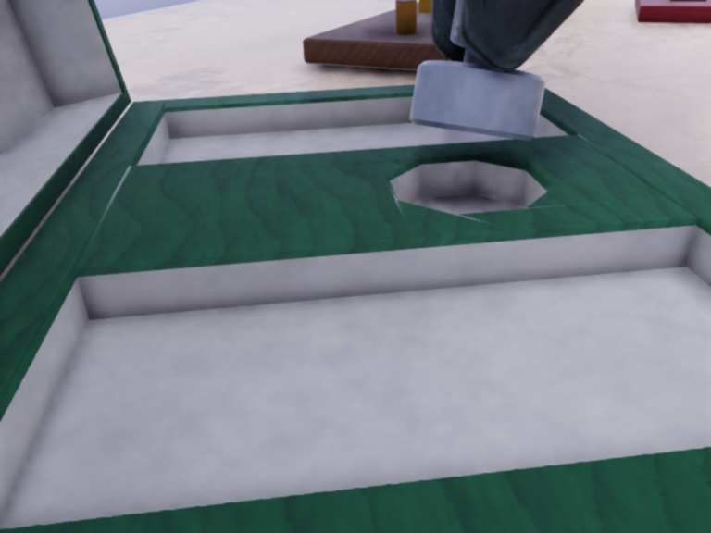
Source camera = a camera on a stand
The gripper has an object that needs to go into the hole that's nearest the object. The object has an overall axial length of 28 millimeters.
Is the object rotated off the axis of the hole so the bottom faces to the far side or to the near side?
near side
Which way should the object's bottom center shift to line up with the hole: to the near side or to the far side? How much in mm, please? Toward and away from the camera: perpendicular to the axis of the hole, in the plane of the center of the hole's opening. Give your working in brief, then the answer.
Bottom at (470, 132), hole at (466, 181)
Gap along the axis ≈ 6.7 mm
Pushed straight in, it lands at (469, 163)
Its miss has a component of 18.4 px to the far side
Scale that way ≈ 1.67 px/mm
Offset = 18.4 / 1.67 = 11.0 mm
So: 11.0 mm to the near side
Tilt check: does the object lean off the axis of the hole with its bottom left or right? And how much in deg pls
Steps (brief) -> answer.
Bottom at (470, 132)
10 mm back along its center line: (479, 83)
If it were straight, that would be at (473, 83)
The difference has a component of 6.4 px right
At about 5.0 px/mm, that's 6.4 / 5.0 = 1.3 mm
Its upper end leans asin(1.3 / 10) = 7° that way, so its bottom points left
So: 7° left
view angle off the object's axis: 90°
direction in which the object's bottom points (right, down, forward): [-0.14, 0.96, 0.22]
